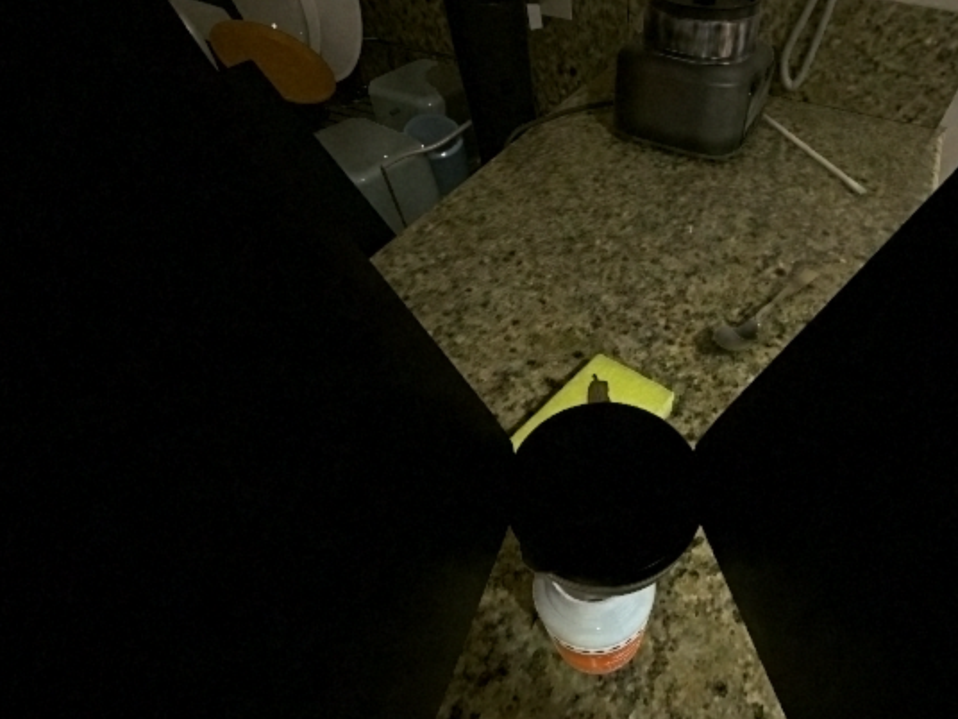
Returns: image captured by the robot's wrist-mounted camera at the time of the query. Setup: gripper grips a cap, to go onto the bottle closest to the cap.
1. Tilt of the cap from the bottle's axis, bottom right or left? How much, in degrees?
left, 0.2°

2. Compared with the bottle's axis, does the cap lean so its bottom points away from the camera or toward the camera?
away

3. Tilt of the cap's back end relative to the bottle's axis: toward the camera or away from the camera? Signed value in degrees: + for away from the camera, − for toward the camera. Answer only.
-6.3

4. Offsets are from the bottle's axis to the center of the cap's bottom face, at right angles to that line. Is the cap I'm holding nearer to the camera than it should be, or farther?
It's nearer than it should be.

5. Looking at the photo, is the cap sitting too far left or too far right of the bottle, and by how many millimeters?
Too far right, 4.5 mm

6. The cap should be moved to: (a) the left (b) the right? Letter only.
a

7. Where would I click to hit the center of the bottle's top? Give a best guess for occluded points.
(592, 562)

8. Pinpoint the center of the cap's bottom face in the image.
(605, 508)

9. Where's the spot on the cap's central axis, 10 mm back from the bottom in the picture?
(606, 490)

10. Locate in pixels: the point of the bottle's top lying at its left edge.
(548, 565)

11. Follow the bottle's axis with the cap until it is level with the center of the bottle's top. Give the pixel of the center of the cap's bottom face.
(606, 590)

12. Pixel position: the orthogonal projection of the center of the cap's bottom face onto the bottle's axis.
(584, 469)

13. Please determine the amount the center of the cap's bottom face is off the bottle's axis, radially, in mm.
11.7 mm
